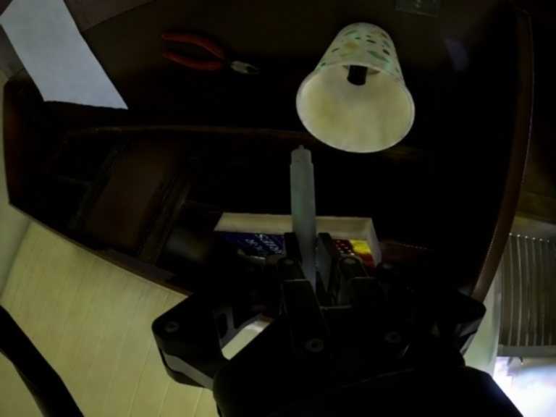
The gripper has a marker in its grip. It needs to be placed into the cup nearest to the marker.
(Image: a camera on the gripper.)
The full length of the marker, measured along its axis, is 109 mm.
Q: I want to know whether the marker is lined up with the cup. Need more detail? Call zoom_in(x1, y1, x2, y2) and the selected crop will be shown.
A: zoom_in(160, 0, 500, 340)
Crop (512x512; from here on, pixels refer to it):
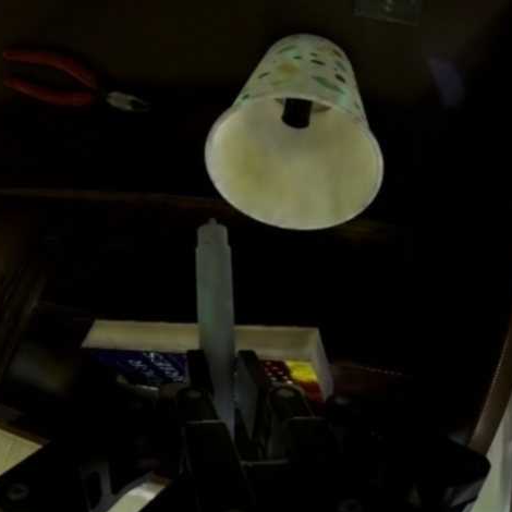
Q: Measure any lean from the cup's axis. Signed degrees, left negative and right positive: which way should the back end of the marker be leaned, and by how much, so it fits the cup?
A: -16.4°
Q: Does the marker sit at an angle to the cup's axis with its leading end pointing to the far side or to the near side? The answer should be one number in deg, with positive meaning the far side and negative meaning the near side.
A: -11.3
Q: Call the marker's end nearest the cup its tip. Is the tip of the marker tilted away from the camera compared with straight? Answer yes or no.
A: no
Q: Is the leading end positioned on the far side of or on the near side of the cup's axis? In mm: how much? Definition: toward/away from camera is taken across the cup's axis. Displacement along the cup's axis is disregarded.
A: 16 mm to the far side
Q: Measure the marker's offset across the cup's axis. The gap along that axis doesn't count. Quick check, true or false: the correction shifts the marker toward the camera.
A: True
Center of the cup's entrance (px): [293, 170]
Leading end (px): [211, 218]
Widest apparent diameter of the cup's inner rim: 169 px
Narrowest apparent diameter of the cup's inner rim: 125 px
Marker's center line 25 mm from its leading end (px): [213, 266]
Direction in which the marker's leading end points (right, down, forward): [0.00, -0.96, 0.27]
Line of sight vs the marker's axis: 61.0°
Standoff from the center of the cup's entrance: 31 mm
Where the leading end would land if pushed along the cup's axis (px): [225, 176]
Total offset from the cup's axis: 37 mm
